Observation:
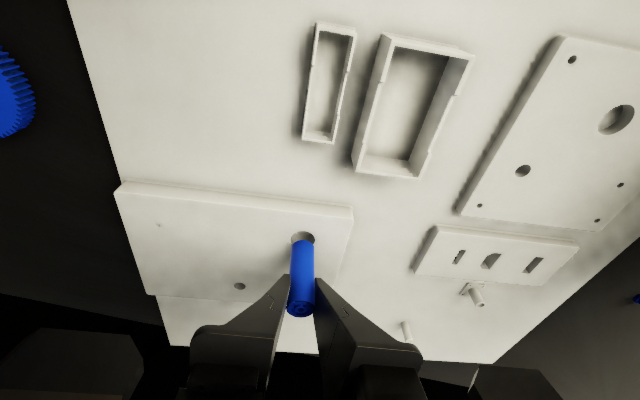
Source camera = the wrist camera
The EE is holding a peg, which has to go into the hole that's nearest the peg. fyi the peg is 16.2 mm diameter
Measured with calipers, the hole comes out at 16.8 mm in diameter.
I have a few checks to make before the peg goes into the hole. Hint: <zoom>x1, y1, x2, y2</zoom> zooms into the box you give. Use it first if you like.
<zoom>230, 200, 370, 340</zoom>
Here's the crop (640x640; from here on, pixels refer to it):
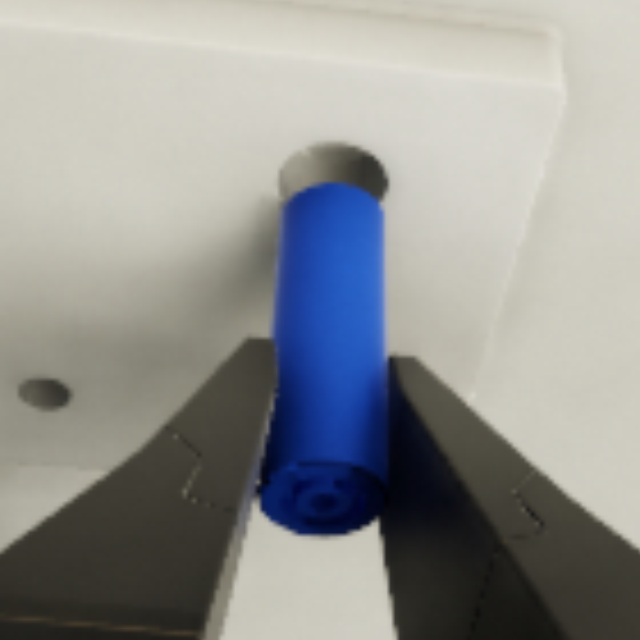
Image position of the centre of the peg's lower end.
(332, 219)
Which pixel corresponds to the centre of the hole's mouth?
(332, 184)
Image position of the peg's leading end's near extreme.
(334, 180)
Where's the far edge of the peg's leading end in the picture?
(331, 255)
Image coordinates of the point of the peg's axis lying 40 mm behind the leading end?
(325, 442)
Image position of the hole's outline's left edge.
(277, 182)
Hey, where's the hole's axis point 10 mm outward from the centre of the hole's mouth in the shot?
(330, 232)
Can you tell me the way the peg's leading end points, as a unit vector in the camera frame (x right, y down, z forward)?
[-0.03, -0.58, 0.81]
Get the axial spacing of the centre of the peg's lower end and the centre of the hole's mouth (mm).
1.9 mm
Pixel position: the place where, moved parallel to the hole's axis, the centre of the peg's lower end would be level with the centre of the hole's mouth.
(332, 210)
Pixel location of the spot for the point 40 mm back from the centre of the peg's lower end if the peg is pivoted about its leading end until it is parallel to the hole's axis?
(323, 445)
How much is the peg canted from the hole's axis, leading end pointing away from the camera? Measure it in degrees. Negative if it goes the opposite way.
+0.9
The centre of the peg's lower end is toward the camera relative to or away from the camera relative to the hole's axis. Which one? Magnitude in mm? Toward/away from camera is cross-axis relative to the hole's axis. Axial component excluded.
Away, 5.7 mm
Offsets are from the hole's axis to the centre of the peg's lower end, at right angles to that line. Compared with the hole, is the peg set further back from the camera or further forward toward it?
Further back
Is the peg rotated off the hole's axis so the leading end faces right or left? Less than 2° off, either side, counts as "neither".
neither
